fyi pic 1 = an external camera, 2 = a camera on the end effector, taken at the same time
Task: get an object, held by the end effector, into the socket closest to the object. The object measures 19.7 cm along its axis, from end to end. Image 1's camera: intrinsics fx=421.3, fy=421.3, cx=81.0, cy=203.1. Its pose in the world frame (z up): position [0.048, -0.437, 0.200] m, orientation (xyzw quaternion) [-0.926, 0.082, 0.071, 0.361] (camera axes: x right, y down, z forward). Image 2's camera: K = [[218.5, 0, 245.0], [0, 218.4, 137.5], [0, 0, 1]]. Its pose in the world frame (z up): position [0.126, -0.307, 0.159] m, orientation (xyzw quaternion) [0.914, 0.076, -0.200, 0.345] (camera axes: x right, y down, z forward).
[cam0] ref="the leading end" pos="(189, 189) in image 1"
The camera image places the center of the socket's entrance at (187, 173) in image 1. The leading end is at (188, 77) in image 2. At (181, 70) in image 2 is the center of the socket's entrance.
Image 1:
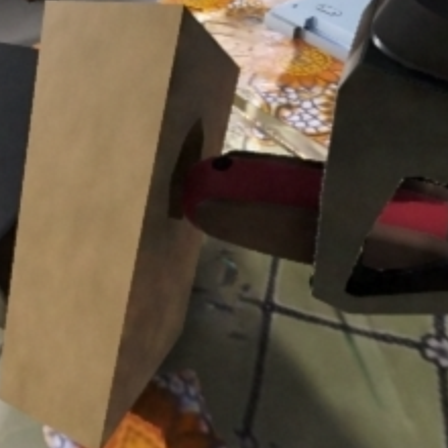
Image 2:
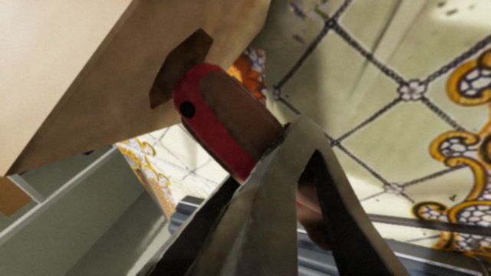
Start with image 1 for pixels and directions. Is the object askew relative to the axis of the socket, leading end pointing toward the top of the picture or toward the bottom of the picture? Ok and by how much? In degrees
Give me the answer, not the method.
1° down

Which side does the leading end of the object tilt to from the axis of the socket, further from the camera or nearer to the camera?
Further

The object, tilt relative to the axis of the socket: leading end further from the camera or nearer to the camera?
Further

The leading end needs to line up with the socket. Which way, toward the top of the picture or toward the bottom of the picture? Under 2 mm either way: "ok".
Up

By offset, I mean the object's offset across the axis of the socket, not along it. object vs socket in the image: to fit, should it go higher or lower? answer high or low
high
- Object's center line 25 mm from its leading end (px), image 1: (271, 206)
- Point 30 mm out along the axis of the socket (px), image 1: (287, 193)
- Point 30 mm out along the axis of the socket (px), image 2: (244, 125)
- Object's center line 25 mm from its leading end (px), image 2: (233, 124)
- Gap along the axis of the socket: 2 mm
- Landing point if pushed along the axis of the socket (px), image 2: (184, 74)
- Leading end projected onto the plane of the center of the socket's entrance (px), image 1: (183, 188)

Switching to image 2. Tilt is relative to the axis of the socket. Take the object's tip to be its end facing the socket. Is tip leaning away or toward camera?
away
